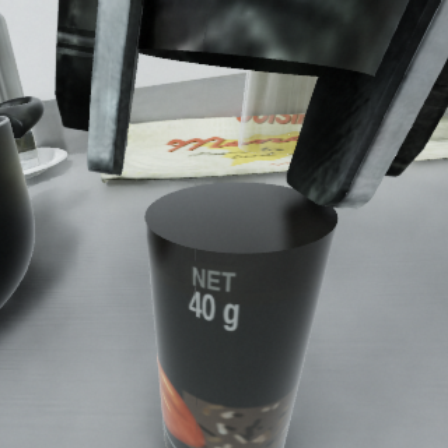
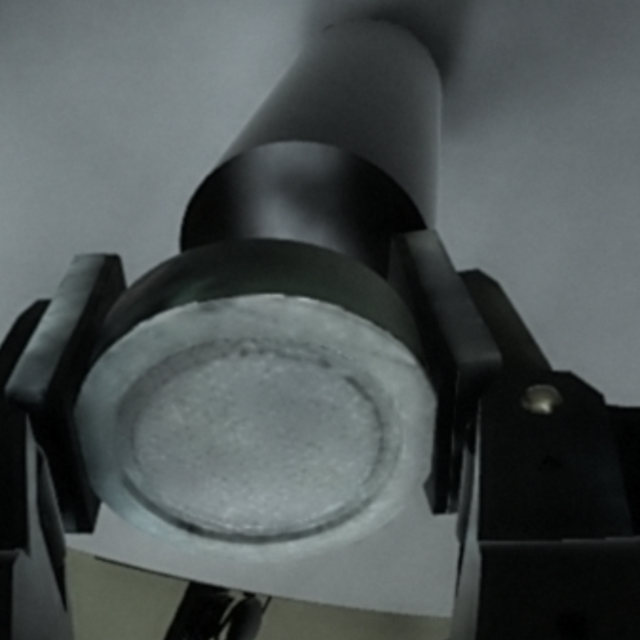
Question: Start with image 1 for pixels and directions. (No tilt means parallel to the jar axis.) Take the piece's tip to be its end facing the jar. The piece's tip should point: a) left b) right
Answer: b
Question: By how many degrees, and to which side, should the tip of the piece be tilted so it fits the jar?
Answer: 13.1° to the right
